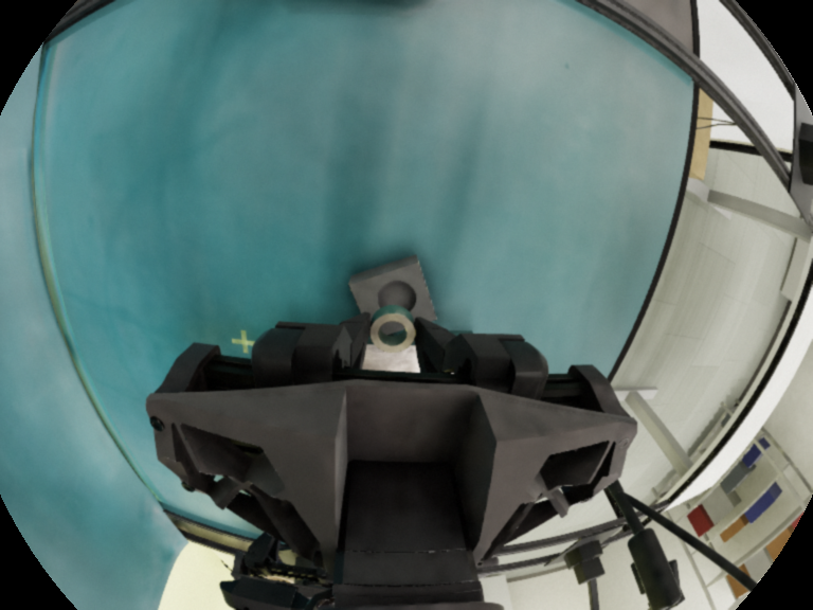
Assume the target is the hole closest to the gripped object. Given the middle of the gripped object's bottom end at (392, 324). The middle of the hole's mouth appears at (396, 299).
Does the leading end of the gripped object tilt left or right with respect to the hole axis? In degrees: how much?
0 degrees
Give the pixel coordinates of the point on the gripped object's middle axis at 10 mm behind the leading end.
(392, 333)
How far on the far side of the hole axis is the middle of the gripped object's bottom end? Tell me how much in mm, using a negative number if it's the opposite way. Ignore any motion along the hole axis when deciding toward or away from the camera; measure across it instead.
-6.0
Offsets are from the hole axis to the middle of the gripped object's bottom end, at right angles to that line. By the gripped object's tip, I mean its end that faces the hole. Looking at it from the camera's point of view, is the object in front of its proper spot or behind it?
front
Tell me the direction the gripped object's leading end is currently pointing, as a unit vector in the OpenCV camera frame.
[-0.04, -0.42, 0.90]
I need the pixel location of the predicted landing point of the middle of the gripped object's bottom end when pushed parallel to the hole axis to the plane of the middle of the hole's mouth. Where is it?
(392, 291)
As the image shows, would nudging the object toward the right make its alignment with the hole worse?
No
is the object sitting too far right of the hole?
no
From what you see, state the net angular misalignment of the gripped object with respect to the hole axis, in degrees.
1 degree
